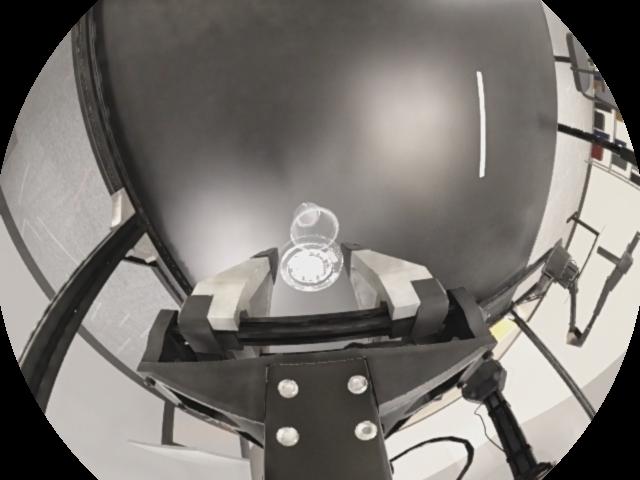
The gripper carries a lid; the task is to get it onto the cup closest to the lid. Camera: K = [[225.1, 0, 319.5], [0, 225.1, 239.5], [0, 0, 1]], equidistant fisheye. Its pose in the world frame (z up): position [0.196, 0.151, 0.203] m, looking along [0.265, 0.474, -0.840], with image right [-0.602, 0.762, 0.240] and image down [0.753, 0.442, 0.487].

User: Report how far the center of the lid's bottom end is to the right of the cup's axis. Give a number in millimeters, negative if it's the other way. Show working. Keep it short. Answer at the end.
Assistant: Leading end at [310, 262], cup at [315, 231]
Gap along the axis ≈ 38.7 mm
Pushed straight on, it lands at [301, 237]
Its miss has a component of 15.3 px to the left
Scale that way ≈ 1.16 px/mm
Offset = 15.3 / 1.16 = 13.2 mm
Answer: -13.2

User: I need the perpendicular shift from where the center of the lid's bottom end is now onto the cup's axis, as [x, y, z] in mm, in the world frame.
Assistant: [-11.1, 7.1, 0.0]

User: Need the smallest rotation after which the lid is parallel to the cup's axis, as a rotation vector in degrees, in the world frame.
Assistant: [-7, -6, 0]

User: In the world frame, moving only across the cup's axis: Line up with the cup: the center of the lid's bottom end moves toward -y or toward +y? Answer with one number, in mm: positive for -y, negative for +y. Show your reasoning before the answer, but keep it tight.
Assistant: Move to the right ≈ 13.2 mm, along [-0.84, 0.55, 0.00]
Move further from the camera ≈ -0.2 mm, along [0.55, 0.84, 0.00]
y: 13.2 × 0.55 + -0.2 × 0.84 = 7.1 mm
Answer: -7.1

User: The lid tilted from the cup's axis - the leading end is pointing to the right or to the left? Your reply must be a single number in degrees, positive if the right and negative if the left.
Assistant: 9

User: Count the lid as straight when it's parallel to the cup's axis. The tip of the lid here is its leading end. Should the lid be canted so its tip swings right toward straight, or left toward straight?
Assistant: Left

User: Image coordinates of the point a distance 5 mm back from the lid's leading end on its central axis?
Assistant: [310, 267]

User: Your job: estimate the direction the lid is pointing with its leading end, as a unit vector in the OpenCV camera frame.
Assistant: [-0.08, -0.50, 0.86]

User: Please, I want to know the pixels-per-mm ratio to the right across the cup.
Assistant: 1.2

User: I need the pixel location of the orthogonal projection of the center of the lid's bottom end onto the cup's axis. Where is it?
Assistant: [327, 255]
